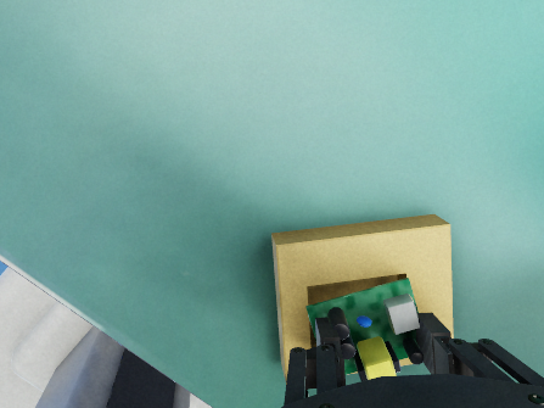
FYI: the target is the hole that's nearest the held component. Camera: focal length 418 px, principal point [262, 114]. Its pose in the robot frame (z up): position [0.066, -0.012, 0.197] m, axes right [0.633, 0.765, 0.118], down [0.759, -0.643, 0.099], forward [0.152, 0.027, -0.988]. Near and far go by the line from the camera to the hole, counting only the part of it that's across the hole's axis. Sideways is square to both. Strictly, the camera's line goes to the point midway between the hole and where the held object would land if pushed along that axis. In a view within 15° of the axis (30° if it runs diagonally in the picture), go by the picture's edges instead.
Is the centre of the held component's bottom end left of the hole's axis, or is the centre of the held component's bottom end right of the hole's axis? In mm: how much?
0.4 mm right

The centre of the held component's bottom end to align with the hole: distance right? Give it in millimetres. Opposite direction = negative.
-0.4

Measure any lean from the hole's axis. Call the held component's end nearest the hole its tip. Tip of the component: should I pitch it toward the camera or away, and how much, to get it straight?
Toward, 5°

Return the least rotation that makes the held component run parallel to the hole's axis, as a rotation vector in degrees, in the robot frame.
[-5, 5, 0]

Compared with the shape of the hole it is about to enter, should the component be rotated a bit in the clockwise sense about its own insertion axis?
Yes

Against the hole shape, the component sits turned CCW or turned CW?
CCW

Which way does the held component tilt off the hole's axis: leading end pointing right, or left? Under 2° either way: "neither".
right

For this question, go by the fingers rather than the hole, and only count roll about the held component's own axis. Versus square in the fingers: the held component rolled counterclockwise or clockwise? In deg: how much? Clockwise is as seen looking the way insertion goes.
13° counterclockwise

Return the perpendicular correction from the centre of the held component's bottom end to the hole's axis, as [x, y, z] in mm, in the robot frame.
[-0.3, -0.3, 0.0]

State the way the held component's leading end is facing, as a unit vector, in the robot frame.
[0.09, 0.08, -0.99]
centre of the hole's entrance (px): [359, 316]
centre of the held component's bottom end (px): [367, 328]
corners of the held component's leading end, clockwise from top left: [305, 305], [408, 277], [428, 350], [327, 378]
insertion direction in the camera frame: [-0.12, -0.10, 0.99]
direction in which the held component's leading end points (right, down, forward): [0.01, -0.08, 1.00]
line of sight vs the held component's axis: 34°
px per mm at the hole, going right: 2.1
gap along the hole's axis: 9.4 mm
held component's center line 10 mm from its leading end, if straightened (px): [375, 342]
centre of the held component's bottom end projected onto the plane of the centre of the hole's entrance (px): [360, 316]
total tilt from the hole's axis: 7°
